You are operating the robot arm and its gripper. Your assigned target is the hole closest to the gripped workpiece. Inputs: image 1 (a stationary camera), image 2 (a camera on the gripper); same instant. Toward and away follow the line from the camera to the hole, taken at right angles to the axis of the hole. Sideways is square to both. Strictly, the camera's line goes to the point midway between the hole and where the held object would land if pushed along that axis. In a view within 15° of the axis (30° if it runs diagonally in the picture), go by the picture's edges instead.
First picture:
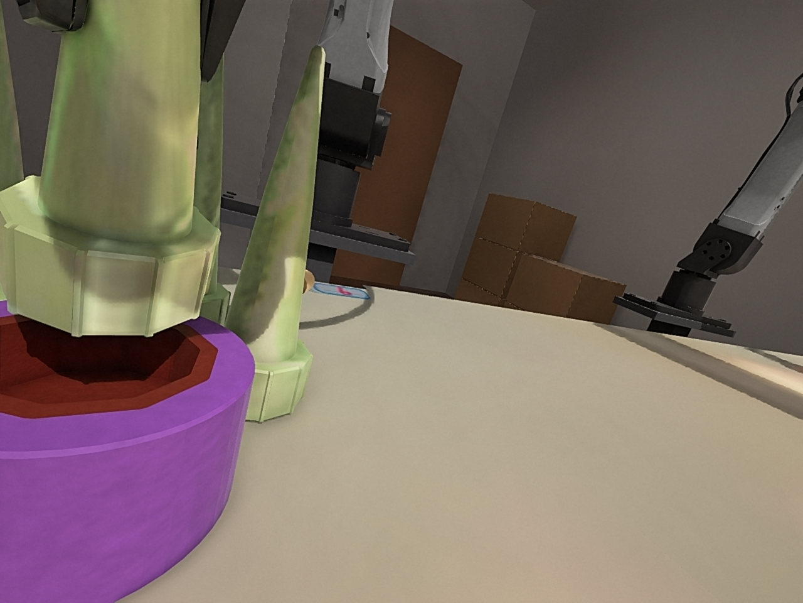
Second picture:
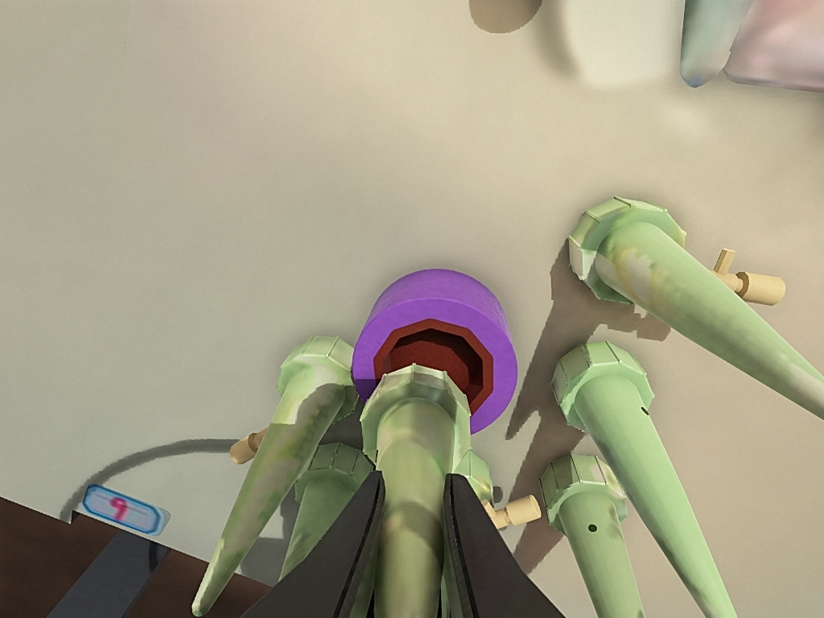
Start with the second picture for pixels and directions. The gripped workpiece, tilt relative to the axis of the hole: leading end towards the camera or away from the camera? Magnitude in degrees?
14 degrees away
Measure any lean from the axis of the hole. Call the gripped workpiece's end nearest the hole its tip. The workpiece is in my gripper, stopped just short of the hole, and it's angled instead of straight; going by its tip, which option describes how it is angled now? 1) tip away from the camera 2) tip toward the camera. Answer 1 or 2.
1
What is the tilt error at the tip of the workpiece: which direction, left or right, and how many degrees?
Left, 2°
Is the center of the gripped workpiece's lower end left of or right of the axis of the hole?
Left
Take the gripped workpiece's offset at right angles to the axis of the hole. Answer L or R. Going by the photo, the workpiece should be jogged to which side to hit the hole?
R
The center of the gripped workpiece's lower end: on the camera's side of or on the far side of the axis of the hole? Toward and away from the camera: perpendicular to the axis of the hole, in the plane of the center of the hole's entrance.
Far side
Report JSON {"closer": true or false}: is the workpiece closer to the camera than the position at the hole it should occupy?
{"closer": false}
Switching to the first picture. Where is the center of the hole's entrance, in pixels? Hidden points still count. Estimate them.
(95, 350)
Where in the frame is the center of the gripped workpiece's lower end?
(115, 287)
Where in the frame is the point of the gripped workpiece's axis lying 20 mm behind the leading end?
(124, 189)
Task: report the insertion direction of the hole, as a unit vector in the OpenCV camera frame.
[-0.27, 0.93, 0.25]
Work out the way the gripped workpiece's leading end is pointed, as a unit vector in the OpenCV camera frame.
[-0.40, 0.82, 0.42]
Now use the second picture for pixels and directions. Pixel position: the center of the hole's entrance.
(433, 375)
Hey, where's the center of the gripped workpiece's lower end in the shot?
(417, 412)
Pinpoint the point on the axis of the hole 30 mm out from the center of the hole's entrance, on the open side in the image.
(426, 435)
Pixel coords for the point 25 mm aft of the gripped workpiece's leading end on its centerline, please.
(415, 450)
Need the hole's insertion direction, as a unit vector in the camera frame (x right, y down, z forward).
[0.10, -0.38, 0.92]
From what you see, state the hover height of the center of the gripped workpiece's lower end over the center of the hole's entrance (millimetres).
8.8
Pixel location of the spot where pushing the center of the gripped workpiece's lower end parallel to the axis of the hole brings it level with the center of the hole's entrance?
(419, 396)
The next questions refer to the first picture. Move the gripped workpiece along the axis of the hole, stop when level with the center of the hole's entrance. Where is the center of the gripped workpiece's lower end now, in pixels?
(111, 328)
